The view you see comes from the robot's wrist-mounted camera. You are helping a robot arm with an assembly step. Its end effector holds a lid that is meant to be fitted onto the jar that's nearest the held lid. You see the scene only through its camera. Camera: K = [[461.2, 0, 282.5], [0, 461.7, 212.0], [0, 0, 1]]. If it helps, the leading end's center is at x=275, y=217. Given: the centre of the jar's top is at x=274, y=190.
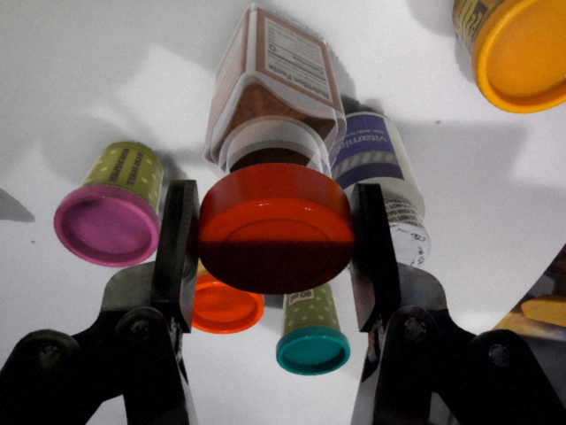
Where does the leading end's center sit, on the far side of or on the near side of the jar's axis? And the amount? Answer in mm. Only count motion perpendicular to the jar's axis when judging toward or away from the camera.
3.0 mm to the near side
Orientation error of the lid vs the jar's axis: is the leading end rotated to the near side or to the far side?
Near side
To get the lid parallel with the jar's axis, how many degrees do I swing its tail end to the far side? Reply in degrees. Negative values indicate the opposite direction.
-7
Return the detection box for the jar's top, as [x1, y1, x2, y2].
[216, 140, 332, 232]
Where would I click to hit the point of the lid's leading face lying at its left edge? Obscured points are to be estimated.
x=200, y=219
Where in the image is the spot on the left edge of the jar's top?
x=215, y=191
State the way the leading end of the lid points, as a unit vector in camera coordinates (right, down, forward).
[-0.03, -0.75, 0.66]
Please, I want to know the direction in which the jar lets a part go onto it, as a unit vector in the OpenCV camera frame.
[-0.03, -0.66, 0.75]
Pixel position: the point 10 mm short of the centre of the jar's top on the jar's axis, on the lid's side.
x=275, y=210
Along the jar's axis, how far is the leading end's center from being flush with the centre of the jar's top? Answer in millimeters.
16.3 mm
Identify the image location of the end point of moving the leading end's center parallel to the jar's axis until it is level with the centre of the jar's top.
x=274, y=183
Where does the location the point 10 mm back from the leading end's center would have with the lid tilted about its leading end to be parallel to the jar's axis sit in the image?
x=276, y=241
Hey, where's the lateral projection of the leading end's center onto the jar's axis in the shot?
x=275, y=224
